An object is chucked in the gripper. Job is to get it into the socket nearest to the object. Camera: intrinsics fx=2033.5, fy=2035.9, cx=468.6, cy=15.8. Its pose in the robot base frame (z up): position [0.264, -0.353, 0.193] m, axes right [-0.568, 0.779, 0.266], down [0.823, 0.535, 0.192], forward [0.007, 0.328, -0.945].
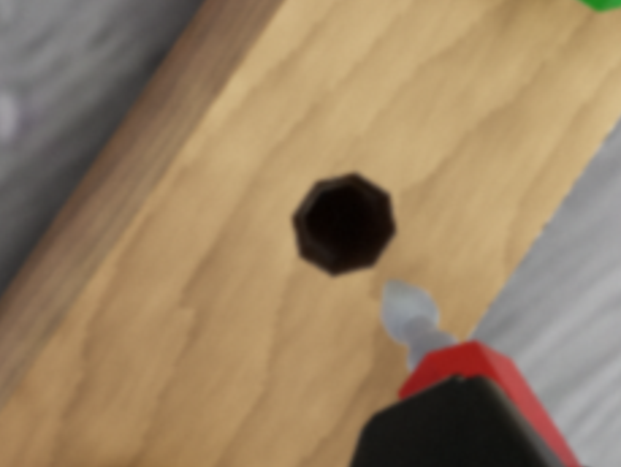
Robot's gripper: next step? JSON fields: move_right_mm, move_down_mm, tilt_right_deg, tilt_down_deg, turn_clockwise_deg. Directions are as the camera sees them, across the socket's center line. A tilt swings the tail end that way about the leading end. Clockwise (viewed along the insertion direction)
{"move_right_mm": -1.3, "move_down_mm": -1.5, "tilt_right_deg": -3, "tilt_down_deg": -10, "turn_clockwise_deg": 0}

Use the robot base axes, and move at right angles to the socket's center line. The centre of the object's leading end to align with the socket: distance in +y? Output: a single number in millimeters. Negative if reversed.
-1.9

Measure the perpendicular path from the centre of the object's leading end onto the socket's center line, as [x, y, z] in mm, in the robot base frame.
[-0.4, -1.9, 0.0]

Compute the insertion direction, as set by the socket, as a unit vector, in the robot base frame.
[0.00, 0.00, -1.00]
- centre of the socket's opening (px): (344, 224)
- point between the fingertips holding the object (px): (553, 415)
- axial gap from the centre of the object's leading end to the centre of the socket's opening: 13.0 mm
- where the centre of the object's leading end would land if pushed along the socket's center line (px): (358, 239)
